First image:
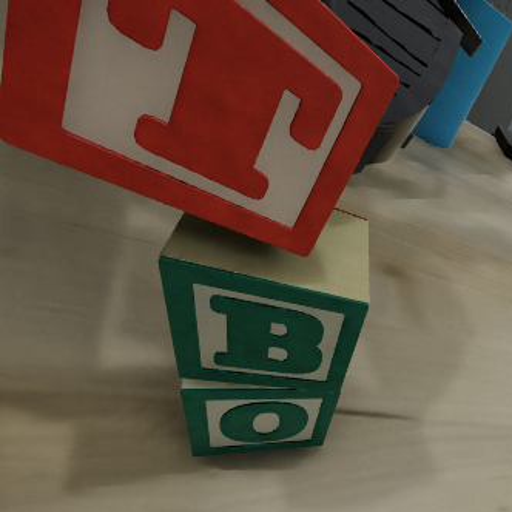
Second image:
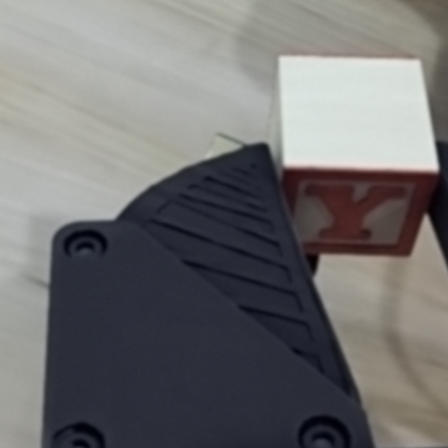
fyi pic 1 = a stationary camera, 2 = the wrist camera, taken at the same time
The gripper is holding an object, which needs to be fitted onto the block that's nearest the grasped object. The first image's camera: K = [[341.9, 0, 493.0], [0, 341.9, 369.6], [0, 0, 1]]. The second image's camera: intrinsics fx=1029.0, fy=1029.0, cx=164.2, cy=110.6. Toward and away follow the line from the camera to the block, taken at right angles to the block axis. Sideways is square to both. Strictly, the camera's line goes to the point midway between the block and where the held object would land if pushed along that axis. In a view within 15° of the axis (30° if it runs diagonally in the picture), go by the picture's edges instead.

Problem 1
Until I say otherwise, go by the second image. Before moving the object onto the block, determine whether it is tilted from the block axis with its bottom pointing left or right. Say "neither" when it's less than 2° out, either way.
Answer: Right
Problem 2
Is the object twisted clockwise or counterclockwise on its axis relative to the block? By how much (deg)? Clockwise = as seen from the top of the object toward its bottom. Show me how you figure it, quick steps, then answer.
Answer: Across its bottom, its midline runs from (268, 194) to (402, 198)
Matched to the block, that would run from (269, 182) to (402, 211)
So it's rolled about 13° counterclockwise
Answer: Counterclockwise, 13°
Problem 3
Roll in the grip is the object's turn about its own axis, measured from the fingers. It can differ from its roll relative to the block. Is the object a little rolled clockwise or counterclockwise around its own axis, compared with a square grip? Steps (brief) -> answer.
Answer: Across its bottom, its midline runs from (268, 194) to (402, 198)
Square in the fingers, that would run from (269, 199) to (401, 193)
So it's rolled about 5° clockwise
Answer: Clockwise
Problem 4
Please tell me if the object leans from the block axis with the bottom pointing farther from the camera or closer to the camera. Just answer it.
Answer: Farther
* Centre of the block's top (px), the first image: (289, 233)
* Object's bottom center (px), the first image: (189, 166)
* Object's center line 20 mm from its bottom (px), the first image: (234, 27)
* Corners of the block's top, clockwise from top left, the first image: (210, 163), (369, 218), (370, 306), (154, 257)
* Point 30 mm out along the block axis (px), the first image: (311, 38)
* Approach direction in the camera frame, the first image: [-0.48, 0.60, 0.64]
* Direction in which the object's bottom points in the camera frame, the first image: [-0.63, 0.68, 0.37]
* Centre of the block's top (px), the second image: (264, 198)
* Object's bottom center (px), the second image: (335, 196)
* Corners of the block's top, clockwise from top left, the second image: (216, 131), (333, 178), (318, 272), (188, 221)
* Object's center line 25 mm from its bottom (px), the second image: (351, 123)
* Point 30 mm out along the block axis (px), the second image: (317, 102)
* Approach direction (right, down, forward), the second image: [-0.29, 0.70, 0.65]
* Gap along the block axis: 7.1 mm
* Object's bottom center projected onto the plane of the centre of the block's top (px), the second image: (322, 217)
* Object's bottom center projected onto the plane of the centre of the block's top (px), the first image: (192, 209)
